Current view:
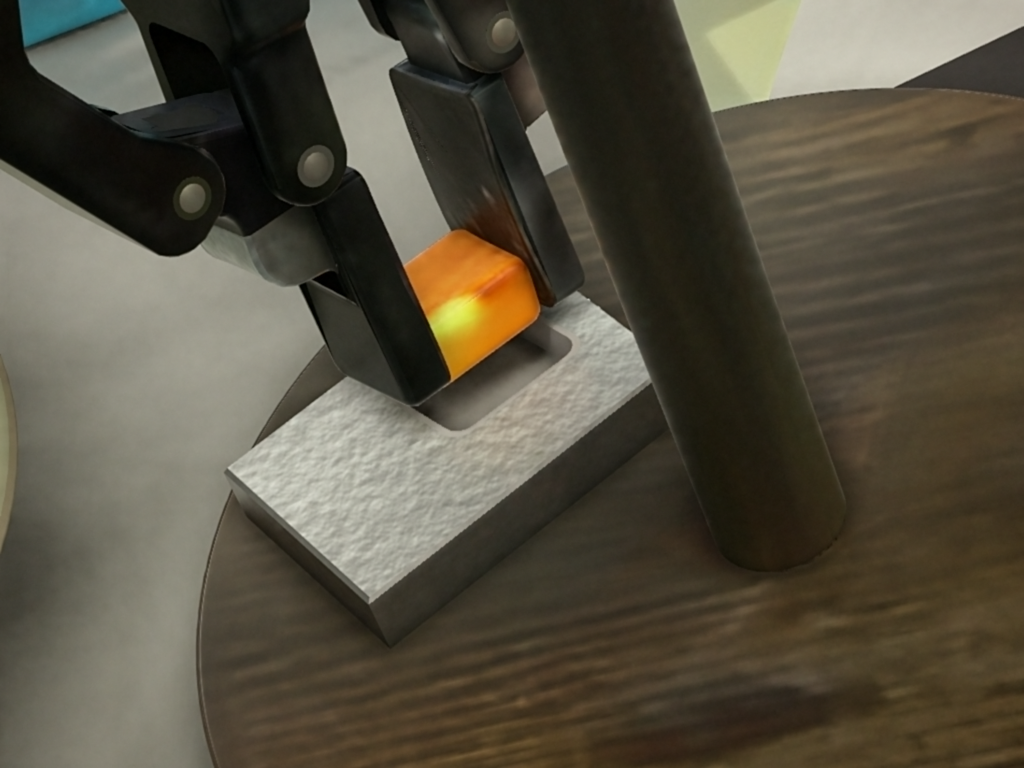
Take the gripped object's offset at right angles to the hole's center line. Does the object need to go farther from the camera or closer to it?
Closer to the camera, by 4 mm.
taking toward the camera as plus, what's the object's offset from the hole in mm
-4 mm
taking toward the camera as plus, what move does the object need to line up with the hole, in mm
+4 mm
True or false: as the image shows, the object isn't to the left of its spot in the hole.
False
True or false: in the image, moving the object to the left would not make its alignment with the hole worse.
False
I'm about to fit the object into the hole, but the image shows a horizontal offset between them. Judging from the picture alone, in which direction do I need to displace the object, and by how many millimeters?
Right, 1 mm.
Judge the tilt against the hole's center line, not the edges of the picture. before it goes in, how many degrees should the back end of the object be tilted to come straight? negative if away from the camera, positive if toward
+3°
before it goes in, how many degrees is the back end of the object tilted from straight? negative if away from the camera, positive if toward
-3°
